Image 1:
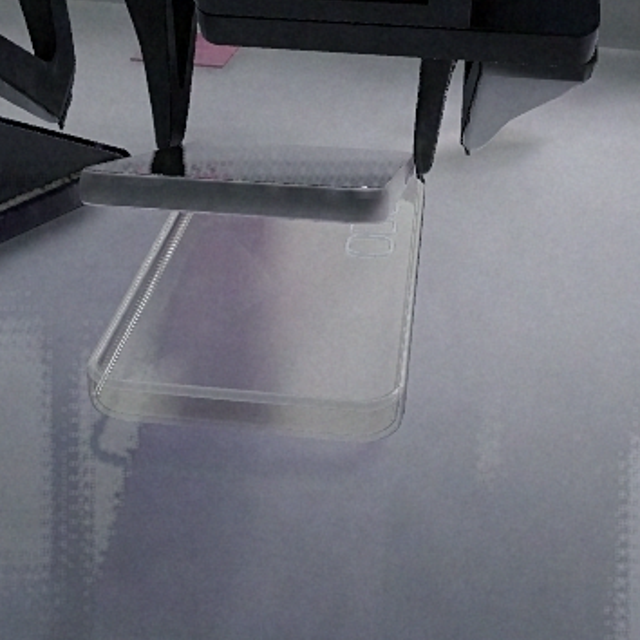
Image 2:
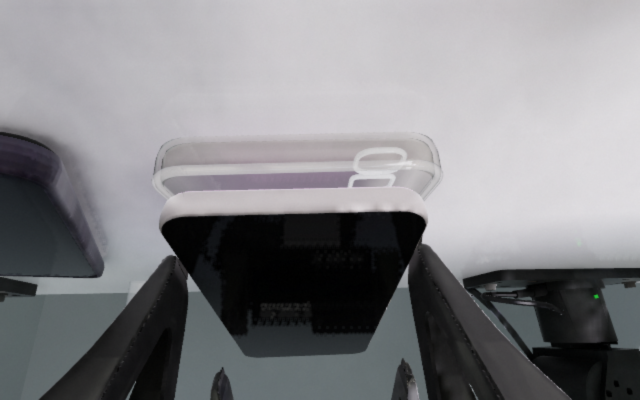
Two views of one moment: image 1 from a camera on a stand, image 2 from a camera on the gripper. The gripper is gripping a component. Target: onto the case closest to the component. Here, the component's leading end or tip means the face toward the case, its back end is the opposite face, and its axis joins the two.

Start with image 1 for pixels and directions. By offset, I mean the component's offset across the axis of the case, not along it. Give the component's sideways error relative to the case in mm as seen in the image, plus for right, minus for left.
-2.6 mm
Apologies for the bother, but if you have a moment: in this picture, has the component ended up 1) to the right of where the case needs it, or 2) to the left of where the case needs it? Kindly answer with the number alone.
2
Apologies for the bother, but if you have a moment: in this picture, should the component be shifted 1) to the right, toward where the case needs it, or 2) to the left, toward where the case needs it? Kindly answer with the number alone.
1
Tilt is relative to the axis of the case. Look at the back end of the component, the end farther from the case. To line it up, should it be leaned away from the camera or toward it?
Toward it
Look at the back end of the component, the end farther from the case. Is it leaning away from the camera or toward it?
Away
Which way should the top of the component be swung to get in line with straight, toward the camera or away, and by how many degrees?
Toward the camera, 16°
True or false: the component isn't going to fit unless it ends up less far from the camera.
False
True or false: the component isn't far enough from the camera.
True
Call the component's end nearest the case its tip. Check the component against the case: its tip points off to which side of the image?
Left
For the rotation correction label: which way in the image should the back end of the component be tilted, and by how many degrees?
Left, 2°
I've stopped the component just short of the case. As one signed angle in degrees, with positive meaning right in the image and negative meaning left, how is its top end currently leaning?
2°
